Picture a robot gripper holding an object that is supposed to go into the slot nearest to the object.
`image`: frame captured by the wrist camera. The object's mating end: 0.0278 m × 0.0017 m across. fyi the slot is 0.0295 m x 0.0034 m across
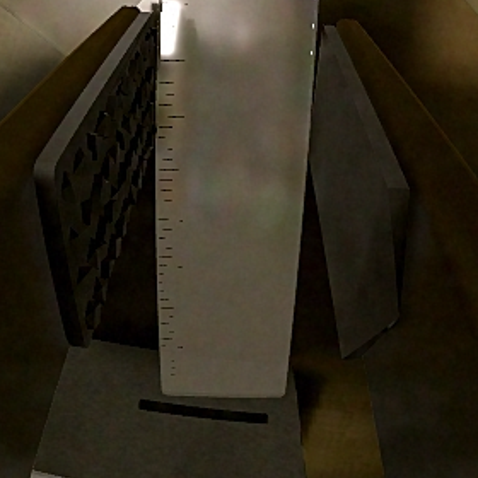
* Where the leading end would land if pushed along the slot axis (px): (221, 404)
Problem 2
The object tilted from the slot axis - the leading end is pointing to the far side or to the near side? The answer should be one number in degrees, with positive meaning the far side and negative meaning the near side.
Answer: -3
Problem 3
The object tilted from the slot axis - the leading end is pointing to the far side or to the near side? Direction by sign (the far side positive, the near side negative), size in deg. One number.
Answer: -3
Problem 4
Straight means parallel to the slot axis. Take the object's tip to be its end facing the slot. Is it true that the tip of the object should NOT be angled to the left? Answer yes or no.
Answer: no
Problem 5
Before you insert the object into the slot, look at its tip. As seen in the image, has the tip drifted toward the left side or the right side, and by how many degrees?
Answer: The right side, 6 degrees
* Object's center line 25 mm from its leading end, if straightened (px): (237, 314)
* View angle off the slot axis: 42 degrees
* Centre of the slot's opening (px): (203, 412)
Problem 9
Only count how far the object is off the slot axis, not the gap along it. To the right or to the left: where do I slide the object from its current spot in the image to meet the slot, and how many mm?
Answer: To the left, 4 mm
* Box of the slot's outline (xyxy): [137, 398, 268, 424]
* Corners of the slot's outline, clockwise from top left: (139, 398), (268, 413), (268, 424), (137, 408)
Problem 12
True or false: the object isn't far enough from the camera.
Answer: False
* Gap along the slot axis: 3 mm
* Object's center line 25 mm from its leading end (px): (225, 308)
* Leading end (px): (222, 396)
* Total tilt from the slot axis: 7 degrees
